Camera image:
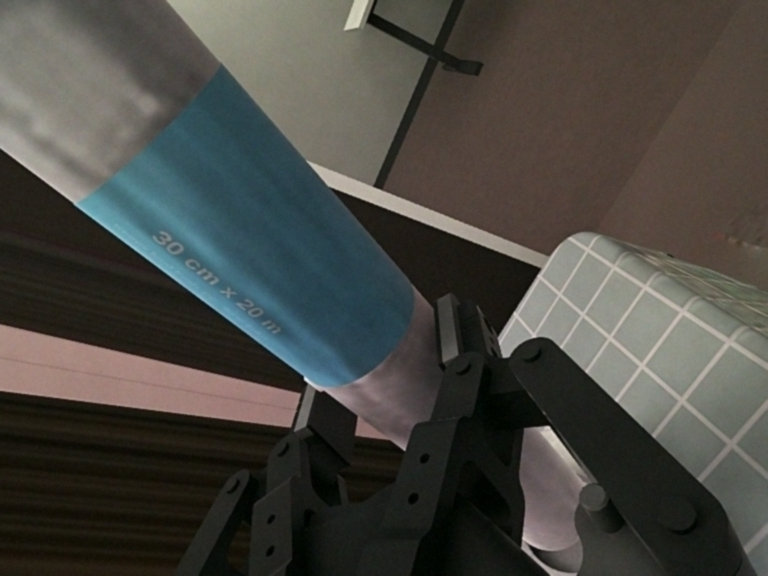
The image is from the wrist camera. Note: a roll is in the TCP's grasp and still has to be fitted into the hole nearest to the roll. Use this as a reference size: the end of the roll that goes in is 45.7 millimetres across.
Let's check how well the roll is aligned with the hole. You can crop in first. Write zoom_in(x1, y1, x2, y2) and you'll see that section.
zoom_in(360, 236, 700, 576)
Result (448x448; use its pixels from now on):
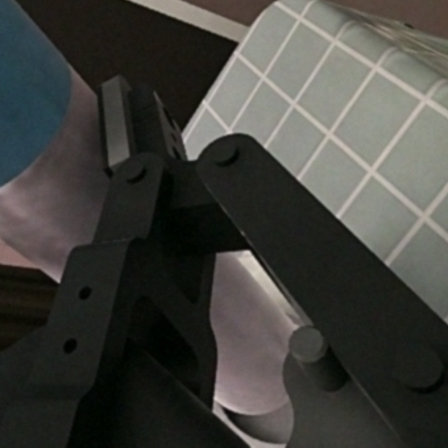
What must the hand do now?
Tilt the roll's rear end 7.1 degrees to the right, pivoting on its leading end. Shift the roll 4 mm to the right and 4 mm toward the bottom of the picture. Then slide it straight in.
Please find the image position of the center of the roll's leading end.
(249, 355)
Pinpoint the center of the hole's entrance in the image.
(270, 376)
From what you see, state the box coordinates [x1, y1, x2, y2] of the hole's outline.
[210, 316, 335, 444]
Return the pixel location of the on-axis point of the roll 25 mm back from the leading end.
(227, 335)
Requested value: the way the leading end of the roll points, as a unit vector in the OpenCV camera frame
[0.56, 0.60, 0.58]
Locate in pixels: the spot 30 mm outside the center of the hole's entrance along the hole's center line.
(255, 353)
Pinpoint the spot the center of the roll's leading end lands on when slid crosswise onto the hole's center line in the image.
(262, 364)
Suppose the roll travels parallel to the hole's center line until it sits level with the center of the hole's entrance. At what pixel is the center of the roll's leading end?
(258, 368)
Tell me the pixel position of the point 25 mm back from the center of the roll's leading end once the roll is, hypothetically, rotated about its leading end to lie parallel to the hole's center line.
(235, 334)
